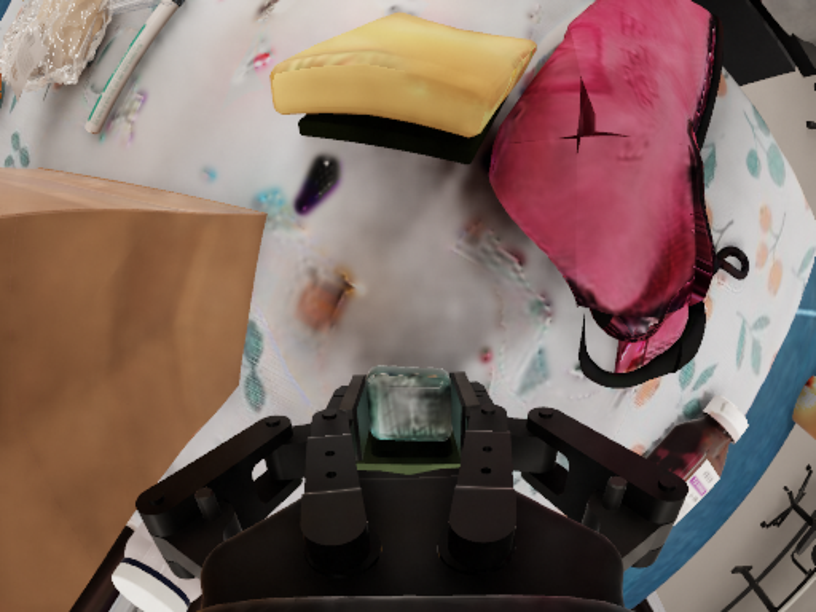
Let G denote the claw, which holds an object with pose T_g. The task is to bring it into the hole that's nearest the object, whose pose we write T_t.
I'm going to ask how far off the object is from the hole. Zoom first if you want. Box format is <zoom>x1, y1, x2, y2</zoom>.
<zoom>330, 350, 500, 520</zoom>
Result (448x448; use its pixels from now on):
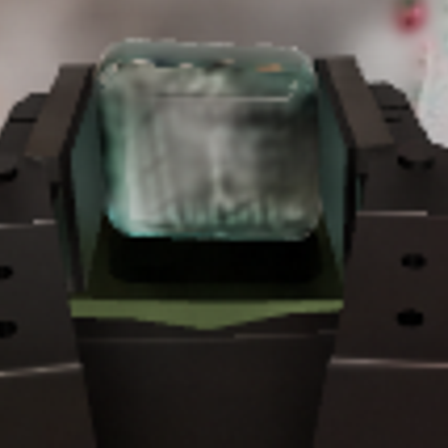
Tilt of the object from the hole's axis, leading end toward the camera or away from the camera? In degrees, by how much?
5° toward
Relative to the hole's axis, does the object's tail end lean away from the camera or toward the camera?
away
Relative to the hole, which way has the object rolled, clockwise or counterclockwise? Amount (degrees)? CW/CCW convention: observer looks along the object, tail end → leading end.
2° clockwise
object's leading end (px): (213, 224)
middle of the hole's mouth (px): (214, 252)
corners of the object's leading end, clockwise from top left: (122, 201), (305, 207), (311, 246), (113, 240)
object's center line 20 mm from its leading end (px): (216, 118)
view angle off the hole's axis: 53°
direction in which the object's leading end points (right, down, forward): [-0.02, 0.99, 0.15]
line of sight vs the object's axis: 60°
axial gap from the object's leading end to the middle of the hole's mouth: 6.1 mm
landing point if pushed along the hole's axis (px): (212, 252)
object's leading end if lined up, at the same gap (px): (215, 224)
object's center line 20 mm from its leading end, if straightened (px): (215, 123)
